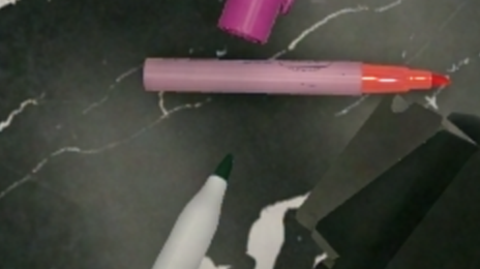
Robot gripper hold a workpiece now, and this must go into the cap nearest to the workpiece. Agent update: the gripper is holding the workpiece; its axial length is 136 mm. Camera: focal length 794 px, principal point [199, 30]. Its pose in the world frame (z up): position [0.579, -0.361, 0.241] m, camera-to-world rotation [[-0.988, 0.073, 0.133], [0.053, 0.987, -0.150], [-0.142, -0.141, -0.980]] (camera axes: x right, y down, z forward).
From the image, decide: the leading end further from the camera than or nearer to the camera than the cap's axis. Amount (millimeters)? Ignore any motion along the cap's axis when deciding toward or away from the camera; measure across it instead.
Can't tell exactly from this view: probably between 8 mm nearer and 12 mm further. A closer look or another angle would help.
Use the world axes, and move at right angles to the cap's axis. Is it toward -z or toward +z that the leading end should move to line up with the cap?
+z
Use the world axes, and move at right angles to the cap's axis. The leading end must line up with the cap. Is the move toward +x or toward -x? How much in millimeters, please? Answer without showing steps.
6 mm +x
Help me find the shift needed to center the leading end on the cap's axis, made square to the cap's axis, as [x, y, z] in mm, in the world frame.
[5.7, -2.5, 8.4]
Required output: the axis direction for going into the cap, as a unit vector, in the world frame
[-0.41, -0.91, 0.01]
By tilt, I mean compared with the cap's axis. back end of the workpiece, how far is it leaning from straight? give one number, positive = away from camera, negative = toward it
-27.0°
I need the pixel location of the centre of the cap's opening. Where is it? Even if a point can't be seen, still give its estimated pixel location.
[241, 34]
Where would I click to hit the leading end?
[231, 154]
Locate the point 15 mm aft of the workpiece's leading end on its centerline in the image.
[202, 213]
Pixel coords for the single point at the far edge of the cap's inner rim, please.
[241, 36]
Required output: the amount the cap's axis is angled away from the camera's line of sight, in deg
85.2
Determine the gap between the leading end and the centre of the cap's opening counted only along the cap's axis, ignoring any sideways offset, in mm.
25
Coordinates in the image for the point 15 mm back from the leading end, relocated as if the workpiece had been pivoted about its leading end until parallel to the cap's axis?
[206, 219]
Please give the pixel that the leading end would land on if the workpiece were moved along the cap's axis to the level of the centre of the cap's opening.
[271, 49]
